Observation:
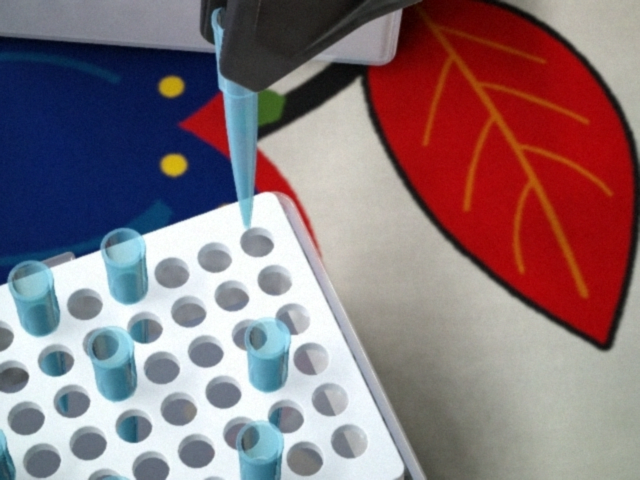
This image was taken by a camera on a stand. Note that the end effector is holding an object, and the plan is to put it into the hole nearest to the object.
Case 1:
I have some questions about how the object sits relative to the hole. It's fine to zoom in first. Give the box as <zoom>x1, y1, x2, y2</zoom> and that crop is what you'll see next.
<zoom>170, 120, 340, 290</zoom>
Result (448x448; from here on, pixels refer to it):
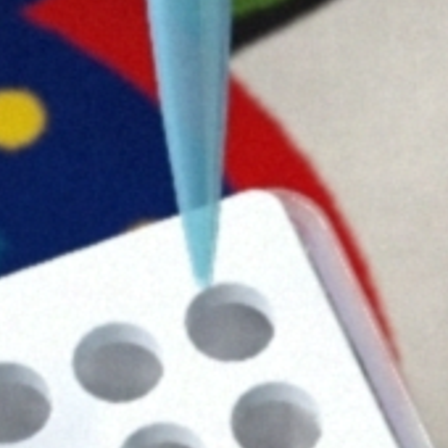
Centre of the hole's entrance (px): (231, 321)
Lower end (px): (203, 282)
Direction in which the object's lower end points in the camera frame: [-0.01, 0.56, 0.83]
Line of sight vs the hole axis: 28°
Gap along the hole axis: 4.9 mm
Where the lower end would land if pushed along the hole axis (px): (204, 309)
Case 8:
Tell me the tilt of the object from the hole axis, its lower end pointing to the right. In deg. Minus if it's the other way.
+1
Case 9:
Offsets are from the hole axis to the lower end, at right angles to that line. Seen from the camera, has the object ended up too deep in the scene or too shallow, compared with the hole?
Too deep
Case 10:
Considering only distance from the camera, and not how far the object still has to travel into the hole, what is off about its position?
It is too far from the camera
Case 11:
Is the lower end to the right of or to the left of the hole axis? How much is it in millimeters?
2.4 mm left
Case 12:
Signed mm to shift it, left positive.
-2.4 mm
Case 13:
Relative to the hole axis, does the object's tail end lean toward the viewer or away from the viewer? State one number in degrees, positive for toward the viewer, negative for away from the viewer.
-6
